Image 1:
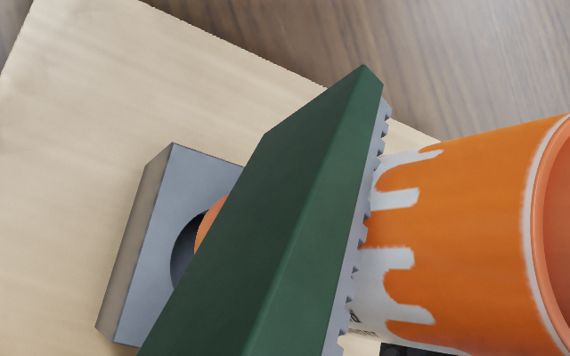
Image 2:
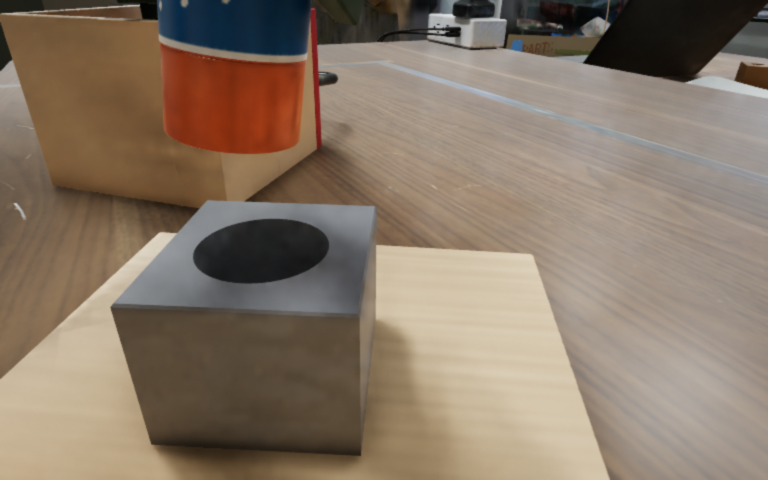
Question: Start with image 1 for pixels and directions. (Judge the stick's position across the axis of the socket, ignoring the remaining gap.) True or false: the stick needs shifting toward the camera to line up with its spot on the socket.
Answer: False
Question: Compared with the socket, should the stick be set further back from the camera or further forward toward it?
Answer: Further back
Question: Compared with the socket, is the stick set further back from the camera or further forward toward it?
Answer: Further forward
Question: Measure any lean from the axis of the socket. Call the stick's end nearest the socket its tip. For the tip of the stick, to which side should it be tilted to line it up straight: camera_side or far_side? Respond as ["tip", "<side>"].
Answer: ["tip", "far_side"]
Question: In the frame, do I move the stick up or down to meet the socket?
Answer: down
